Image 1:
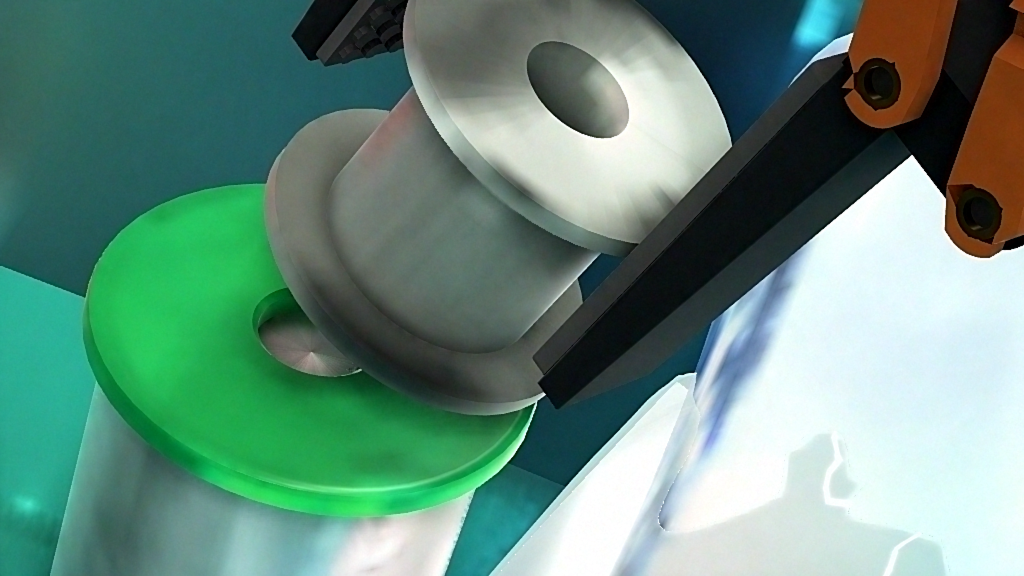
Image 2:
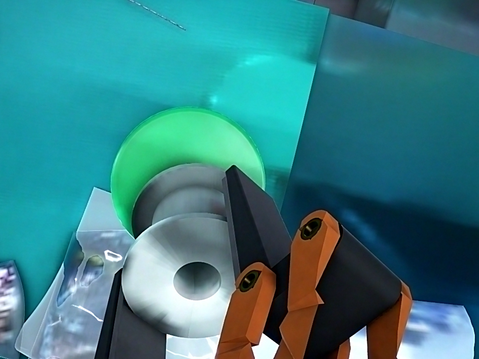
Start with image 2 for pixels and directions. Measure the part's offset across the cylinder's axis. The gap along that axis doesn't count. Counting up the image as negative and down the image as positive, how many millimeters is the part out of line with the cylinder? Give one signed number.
+11 mm
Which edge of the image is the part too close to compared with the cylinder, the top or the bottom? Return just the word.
bottom
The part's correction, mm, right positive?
-1 mm
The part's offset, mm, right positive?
1 mm
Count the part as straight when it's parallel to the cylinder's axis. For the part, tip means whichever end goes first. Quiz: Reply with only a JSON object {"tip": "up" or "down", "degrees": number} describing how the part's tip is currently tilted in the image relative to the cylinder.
{"tip": "up", "degrees": 18}
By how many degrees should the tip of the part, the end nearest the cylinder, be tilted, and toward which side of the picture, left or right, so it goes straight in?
5° to the left
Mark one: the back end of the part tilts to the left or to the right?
left
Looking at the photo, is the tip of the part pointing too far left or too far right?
It's pointing too far right.
